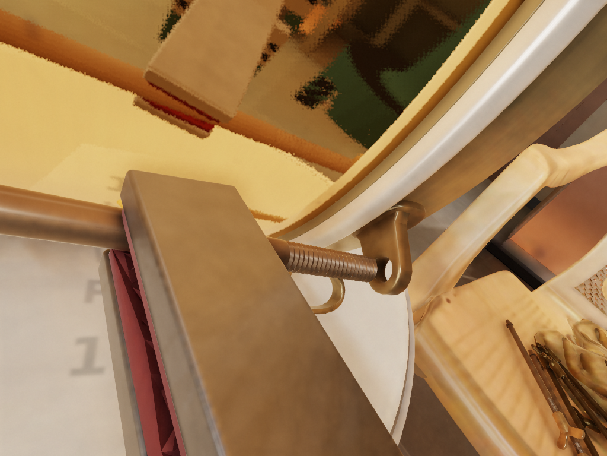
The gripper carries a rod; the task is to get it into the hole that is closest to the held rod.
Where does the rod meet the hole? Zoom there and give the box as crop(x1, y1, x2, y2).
crop(250, 180, 450, 380)
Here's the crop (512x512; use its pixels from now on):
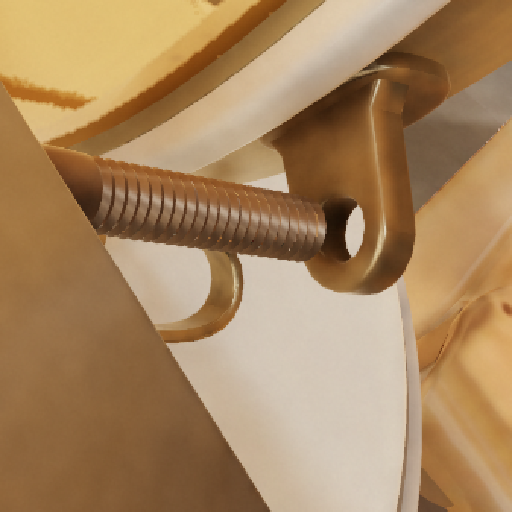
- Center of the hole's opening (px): (337, 228)
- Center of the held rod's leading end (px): (306, 230)
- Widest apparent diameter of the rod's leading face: 66 px
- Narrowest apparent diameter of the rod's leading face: 48 px
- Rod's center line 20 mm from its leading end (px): (138, 202)
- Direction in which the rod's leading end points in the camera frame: [0.81, 0.18, 0.55]
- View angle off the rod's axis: 44°
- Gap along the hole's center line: 3.4 mm
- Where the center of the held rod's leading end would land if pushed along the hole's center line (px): (334, 234)
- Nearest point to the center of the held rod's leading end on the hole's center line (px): (309, 224)
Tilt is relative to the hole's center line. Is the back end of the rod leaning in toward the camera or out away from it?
toward
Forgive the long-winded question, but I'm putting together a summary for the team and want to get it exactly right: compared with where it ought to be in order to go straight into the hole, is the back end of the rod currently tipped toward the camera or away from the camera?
Toward
